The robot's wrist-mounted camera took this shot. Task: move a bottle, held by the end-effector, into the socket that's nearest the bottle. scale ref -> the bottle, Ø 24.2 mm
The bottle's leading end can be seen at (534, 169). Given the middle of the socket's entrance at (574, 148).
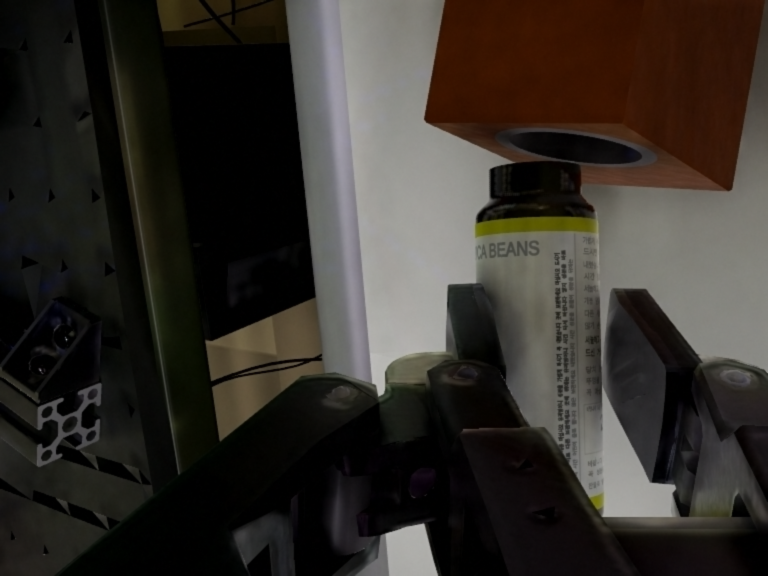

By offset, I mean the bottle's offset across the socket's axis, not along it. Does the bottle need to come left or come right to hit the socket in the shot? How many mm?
Right, 7.0 mm

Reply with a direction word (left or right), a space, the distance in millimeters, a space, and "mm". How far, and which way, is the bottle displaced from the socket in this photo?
left 7.0 mm

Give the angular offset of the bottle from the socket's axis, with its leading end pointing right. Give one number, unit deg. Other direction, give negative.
-11.0

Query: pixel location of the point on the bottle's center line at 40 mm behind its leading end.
(538, 369)

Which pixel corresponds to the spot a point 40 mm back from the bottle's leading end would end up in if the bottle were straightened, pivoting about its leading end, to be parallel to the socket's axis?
(499, 366)

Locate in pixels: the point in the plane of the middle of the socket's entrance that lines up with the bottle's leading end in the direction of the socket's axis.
(538, 143)

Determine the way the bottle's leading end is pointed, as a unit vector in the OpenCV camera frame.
[-0.02, -1.00, 0.03]

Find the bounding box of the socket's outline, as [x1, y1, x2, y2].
[508, 131, 641, 164]
